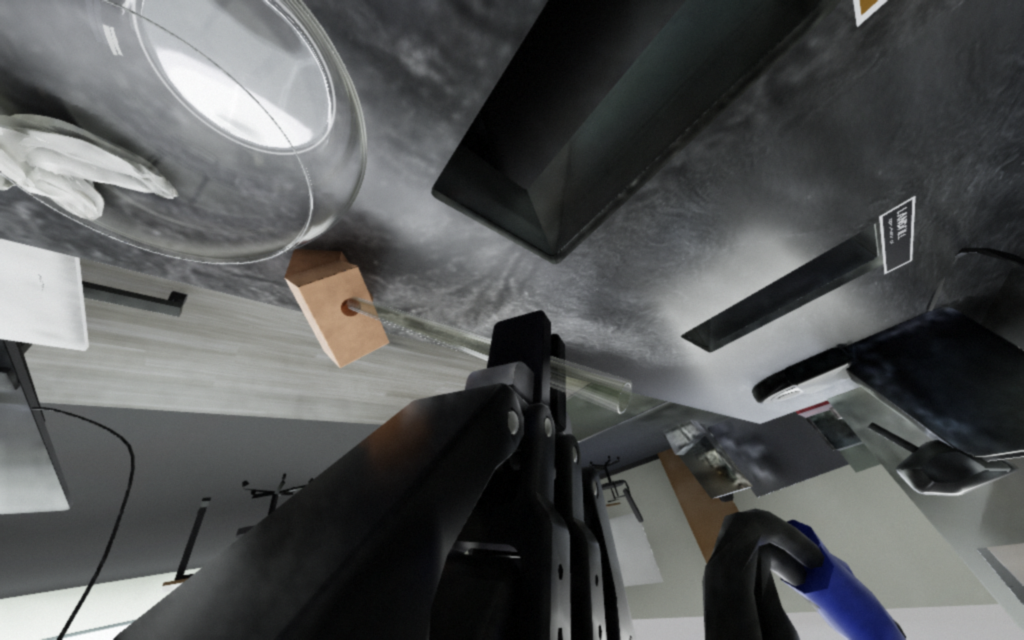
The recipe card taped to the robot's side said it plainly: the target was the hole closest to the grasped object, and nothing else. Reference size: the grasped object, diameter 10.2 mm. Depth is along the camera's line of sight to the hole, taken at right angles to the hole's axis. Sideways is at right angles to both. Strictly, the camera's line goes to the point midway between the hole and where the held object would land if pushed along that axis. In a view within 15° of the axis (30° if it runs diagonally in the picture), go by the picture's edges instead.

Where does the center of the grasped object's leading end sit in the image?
(353, 303)

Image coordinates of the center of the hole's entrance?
(351, 307)

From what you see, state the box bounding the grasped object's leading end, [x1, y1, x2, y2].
[346, 296, 360, 310]

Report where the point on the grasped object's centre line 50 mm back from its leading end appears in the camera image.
(383, 313)

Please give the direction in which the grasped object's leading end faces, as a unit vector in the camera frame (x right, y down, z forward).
[-0.72, -0.17, 0.67]

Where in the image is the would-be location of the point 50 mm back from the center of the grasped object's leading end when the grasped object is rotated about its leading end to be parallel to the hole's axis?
(381, 319)

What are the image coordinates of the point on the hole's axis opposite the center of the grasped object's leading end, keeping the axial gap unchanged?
(351, 307)

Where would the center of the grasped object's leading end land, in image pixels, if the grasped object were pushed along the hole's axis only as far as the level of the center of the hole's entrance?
(353, 303)

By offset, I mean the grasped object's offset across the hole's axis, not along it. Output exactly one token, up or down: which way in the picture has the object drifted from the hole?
up

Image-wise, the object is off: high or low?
High

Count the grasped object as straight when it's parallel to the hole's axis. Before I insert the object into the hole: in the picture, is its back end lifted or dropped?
Lifted

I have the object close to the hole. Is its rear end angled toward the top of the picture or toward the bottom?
Top

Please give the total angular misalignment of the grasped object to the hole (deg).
4 degrees
